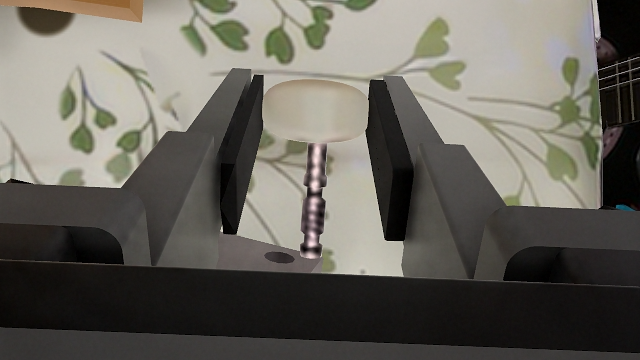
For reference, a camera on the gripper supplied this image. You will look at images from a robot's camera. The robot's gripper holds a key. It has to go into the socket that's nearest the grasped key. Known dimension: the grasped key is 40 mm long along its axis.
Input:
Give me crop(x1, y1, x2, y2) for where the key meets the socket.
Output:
crop(220, 100, 440, 320)
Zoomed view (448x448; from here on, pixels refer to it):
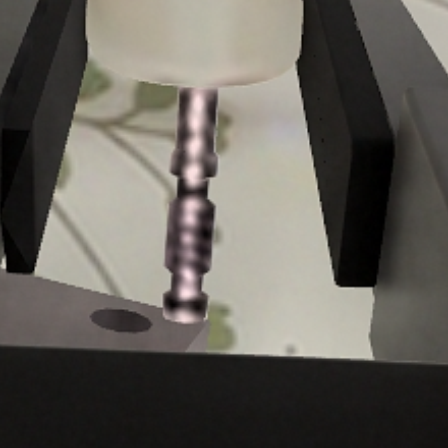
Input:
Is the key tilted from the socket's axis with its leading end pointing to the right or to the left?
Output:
right
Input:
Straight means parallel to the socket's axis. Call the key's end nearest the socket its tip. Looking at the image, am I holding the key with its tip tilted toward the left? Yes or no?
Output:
No
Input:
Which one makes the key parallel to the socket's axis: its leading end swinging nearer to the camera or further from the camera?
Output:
further
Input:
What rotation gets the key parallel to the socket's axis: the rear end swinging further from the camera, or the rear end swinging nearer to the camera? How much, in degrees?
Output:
nearer, 4°
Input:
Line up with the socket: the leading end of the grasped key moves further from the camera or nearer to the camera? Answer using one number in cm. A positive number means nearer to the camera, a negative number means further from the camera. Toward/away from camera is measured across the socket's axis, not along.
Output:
-0.5
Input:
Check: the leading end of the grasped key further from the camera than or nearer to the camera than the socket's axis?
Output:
nearer
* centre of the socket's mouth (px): (121, 320)
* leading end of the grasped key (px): (185, 316)
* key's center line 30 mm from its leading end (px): (199, 48)
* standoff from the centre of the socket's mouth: 0.4 cm
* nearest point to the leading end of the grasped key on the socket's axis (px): (125, 290)
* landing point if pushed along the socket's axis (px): (179, 347)
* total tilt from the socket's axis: 7°
